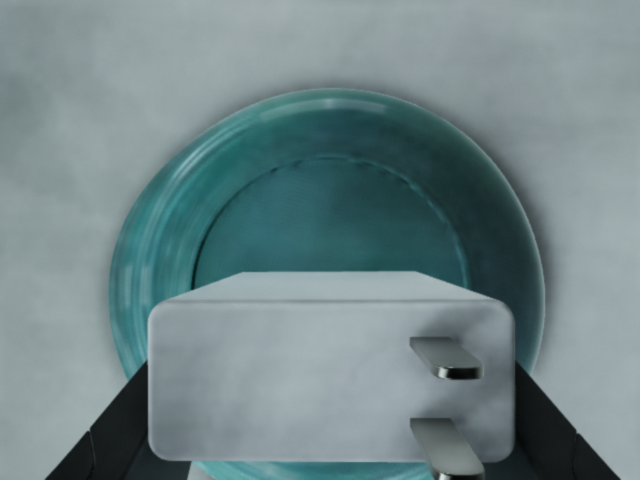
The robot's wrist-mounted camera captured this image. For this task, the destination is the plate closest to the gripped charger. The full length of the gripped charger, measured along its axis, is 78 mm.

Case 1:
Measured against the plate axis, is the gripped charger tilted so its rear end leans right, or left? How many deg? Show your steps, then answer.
Leading end at (329, 313)
50 mm back along its center line: (329, 360)
If it were straight, that would be at (325, 334)
The difference has a component of 3.9 px right
At about 5.39 px/mm, that's 3.9 / 5.39 = 0.7 mm
Its rear end leans asin(0.7 / 50) = 1° that way, so its leading end points left
Answer: 1 degree right
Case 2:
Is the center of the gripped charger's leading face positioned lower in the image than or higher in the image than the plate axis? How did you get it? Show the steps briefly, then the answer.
Leading end at (329, 313), plate at (330, 291)
Gap along the axis ≈ 27.8 mm
Pushed straight on, it lands at (330, 308)
Its miss has a component of 16.3 px down in the image
Scale that way ≈ 2.73 px/mm
Offset = 16.3 / 2.73 = 6.0 mm
Answer: Lower
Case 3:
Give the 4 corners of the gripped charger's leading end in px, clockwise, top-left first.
(233, 271), (425, 271), (426, 356), (233, 356)
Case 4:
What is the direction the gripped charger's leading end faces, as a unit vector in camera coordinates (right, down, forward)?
[0.02, 0.00, 1.00]
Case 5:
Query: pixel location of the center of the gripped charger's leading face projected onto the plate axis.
(329, 294)
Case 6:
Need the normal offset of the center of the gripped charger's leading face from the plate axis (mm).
6.0
